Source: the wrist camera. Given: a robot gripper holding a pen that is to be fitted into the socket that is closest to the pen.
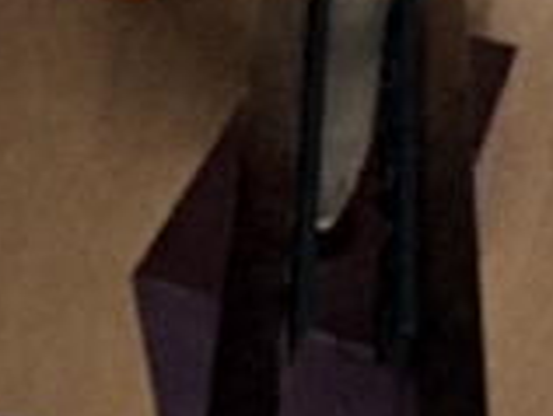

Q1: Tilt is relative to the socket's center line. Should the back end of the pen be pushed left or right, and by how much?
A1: Left, 5°
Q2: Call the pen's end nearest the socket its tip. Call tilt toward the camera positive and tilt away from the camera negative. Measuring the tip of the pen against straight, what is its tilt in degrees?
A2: -3°
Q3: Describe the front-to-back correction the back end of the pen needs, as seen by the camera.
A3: Leaning away from the camera
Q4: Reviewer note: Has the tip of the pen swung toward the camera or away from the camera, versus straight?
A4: The tip has swung 3° away from the camera.
